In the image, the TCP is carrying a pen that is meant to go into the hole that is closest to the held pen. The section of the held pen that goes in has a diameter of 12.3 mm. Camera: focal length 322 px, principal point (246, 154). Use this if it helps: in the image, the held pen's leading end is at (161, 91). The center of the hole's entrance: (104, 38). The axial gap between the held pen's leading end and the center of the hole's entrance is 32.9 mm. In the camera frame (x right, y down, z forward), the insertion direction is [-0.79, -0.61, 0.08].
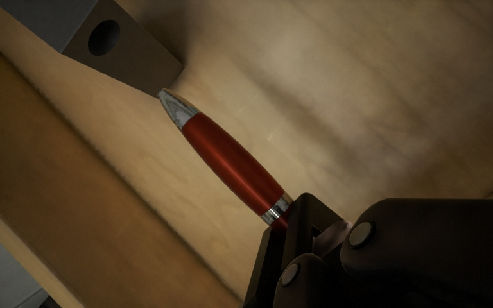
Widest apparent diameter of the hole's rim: 41 px
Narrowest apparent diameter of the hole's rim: 27 px
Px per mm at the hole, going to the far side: 1.7
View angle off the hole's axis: 55.8 degrees
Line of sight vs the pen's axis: 67.7 degrees
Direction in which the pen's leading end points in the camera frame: [-0.70, -0.71, 0.08]
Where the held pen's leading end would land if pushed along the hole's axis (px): (88, 35)
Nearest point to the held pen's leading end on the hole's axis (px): (173, 90)

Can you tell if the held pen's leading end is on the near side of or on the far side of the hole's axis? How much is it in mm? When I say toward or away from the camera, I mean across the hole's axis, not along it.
8.0 mm to the near side

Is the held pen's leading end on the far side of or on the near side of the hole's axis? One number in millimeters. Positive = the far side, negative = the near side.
-8.0

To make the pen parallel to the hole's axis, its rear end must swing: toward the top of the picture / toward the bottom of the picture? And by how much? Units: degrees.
8.0 degrees up

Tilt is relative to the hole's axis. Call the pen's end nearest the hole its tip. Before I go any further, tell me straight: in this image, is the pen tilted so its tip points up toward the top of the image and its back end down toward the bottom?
Yes
